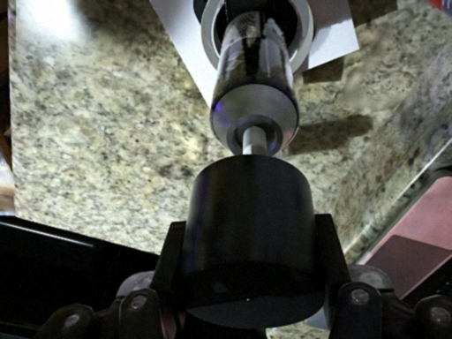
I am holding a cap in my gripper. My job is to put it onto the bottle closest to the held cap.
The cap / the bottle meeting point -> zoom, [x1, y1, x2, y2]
[150, 110, 340, 300]
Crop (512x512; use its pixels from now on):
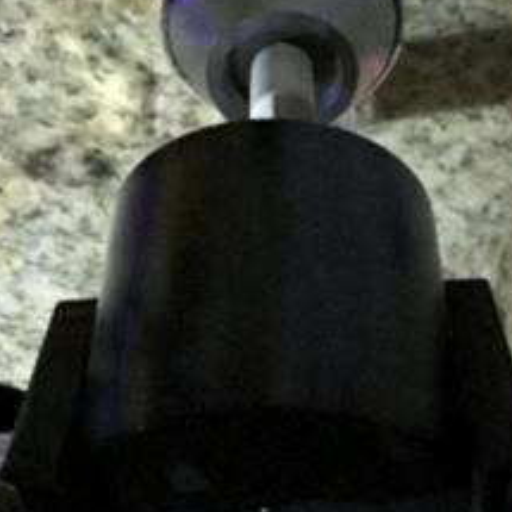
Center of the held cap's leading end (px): (270, 234)
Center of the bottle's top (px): (281, 120)
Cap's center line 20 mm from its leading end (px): (270, 339)
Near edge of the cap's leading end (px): (270, 117)
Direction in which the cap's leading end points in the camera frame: [0.05, -0.71, 0.70]
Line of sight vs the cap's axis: 49.9 degrees
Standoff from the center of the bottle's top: 31.2 mm
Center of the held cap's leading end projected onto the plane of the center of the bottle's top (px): (271, 118)
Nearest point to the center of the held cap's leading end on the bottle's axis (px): (282, 235)
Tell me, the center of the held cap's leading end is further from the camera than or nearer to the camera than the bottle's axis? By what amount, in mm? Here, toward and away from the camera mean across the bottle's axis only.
0.3 mm nearer
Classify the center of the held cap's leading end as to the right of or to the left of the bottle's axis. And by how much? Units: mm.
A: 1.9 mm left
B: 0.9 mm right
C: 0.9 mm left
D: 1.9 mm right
A
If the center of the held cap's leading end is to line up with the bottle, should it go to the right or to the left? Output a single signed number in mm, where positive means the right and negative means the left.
1.9
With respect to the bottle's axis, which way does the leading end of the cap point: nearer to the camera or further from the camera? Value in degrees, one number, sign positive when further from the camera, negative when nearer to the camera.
-6.7
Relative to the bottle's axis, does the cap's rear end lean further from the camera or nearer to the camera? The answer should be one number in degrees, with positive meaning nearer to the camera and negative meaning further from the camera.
-6.7
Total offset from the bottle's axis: 1.9 mm
